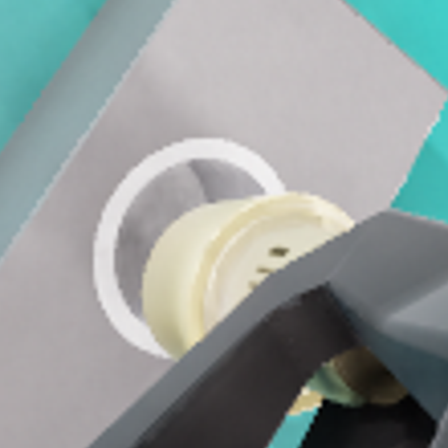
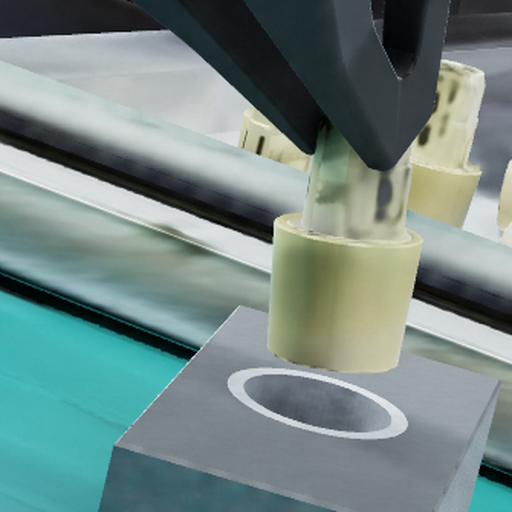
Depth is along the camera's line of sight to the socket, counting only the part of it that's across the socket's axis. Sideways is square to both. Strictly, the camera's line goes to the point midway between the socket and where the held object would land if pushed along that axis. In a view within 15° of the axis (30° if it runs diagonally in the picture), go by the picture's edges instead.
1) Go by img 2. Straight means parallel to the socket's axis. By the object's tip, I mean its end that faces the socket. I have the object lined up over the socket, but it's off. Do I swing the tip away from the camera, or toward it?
Away from the camera.
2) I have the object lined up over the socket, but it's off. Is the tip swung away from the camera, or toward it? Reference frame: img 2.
Toward the camera.
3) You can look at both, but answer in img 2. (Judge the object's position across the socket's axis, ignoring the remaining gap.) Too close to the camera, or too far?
Too close.
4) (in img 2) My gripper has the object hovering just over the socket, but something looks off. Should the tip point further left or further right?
Further left.
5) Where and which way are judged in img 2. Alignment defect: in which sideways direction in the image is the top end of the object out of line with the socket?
Left
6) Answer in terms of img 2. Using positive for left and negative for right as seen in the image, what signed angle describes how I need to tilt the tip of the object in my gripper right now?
6°
